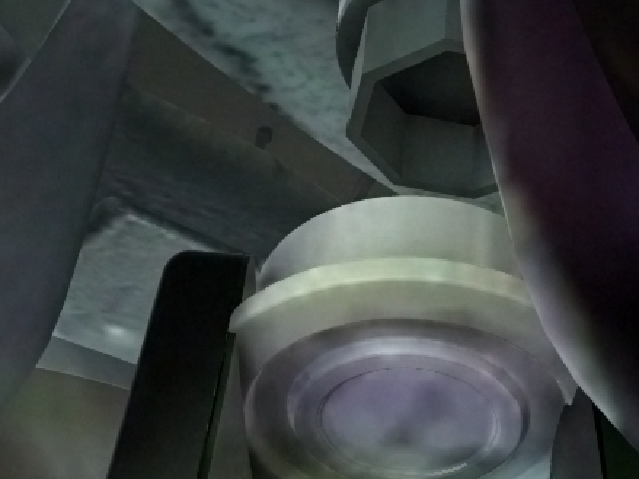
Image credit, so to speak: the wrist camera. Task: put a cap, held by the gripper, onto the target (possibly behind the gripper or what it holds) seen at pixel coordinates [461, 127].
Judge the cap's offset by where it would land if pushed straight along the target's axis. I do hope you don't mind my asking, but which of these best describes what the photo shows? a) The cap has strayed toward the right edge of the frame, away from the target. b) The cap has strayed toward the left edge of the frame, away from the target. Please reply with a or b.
b
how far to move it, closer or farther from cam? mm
closer, 1.7 mm
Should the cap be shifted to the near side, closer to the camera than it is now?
Yes
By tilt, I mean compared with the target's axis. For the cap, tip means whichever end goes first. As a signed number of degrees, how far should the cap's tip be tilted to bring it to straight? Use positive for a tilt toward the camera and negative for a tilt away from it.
+13°
